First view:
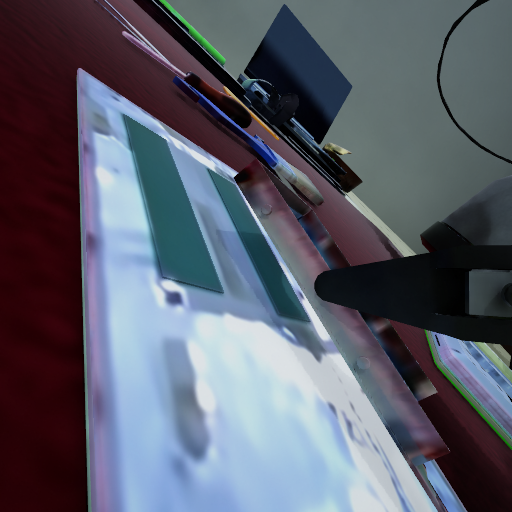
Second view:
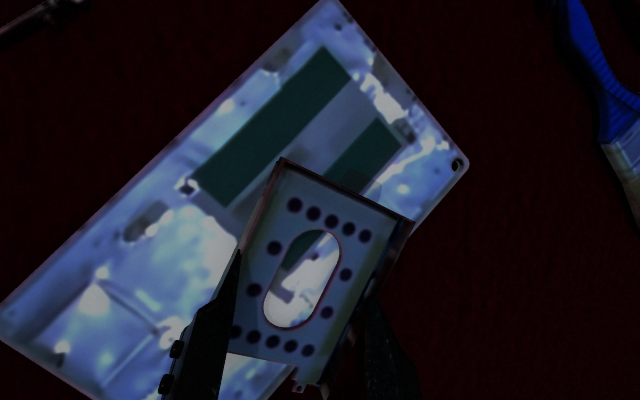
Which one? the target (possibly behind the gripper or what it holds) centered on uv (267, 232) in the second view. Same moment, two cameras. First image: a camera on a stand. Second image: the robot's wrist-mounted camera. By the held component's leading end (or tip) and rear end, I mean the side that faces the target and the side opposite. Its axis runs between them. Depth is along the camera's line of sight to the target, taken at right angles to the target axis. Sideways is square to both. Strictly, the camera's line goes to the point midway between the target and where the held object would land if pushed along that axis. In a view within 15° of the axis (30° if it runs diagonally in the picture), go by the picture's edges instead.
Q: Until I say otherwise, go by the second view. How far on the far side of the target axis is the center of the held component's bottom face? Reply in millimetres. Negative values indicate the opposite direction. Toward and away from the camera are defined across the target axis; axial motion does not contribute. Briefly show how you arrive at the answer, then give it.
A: The second view: leading end at x=298, y=288, target at x=267, y=232
The first view: leading end at x=341, y=312, target at x=266, y=296
Let g be the gap along the axis, d the offset away from the second view's camera, and s the offset to the right in the second view
s ≈ 0.4 mm
In the second view it looks 31.3 mm out along the axis: 0.19 g + 0.98 d - 0.01 s = 31.3
In the first view it looks 17.6 mm out along the axis: 0.91 g + 0.26 d + 0.34 s = 17.6
Solving: g = 10.7 mm, d = 29.9 mm
Answer: 29.9
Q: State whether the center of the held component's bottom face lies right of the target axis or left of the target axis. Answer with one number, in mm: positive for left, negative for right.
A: -0.4
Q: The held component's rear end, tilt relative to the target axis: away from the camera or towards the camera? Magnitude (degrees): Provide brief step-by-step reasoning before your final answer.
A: Leading end at x=298, y=288
10 mm back along its center line: x=303, y=299
If it were straight, that would be at x=302, y=296
The difference has a component of 3.3 px away from the camera
At about 2.07 px/mm, that's 3.3 / 2.07 = 1.6 mm
Its rear end leans asin(1.6 / 10) = 9° that way, so its leading end points towards the camera
Answer: Away, 9°
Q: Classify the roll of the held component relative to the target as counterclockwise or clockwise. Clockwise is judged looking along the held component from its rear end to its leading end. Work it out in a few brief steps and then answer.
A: Across its leading end, its midline runs from x=251, y=385 to x=347, y=188
Matched to the target, that would run from x=218, y=372 to x=374, y=209
So it's rolled about 20° counterclockwise
Answer: Counterclockwise
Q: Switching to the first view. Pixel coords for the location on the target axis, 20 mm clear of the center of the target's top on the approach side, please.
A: x=308, y=259
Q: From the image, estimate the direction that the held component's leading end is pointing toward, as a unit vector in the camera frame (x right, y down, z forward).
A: [-0.78, 0.56, 0.29]
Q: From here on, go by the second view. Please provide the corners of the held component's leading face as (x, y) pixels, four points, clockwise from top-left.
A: x=278, y=154, x=404, y=216, x=314, y=396, x=176, y=371
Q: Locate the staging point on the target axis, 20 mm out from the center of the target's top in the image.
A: x=271, y=239
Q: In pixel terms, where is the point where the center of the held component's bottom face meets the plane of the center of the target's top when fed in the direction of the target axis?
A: x=294, y=281
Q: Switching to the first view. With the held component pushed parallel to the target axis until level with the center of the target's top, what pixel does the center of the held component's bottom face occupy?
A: x=320, y=328
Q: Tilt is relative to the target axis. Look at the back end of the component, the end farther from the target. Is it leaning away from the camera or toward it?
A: Away
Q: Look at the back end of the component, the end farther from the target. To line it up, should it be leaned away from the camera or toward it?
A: Toward it
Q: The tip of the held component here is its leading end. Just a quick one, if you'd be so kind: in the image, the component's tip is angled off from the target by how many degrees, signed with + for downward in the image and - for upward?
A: -7°
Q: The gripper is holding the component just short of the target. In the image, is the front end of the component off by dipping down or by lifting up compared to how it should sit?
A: up
